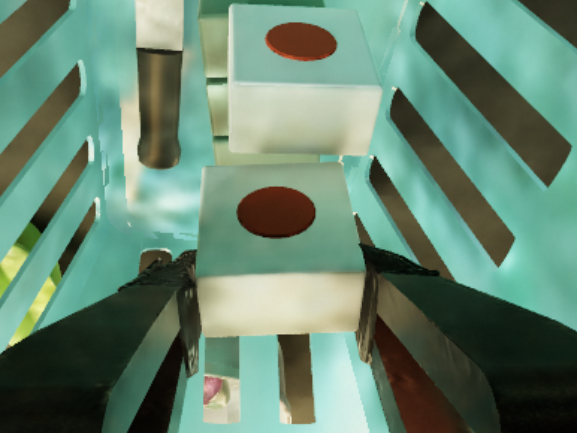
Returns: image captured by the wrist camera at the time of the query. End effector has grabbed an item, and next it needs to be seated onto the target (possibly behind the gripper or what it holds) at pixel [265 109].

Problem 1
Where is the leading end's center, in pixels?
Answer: (272, 193)

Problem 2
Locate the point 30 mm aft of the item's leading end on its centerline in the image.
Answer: (278, 276)

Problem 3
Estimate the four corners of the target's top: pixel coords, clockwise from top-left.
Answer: (204, 84), (324, 78), (322, 132), (211, 138)

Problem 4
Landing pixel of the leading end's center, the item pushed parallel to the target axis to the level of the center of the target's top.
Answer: (264, 103)

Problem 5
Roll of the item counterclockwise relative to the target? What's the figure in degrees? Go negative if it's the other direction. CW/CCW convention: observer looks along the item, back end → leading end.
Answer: -1

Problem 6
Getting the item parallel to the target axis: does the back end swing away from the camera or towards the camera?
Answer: away

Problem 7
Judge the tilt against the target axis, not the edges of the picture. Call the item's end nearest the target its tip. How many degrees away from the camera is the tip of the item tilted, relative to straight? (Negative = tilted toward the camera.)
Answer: 4°

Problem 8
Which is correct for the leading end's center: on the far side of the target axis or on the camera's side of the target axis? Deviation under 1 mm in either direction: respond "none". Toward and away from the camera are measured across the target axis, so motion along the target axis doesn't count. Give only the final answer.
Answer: camera's side

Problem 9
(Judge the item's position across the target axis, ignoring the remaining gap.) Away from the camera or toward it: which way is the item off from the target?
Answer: toward
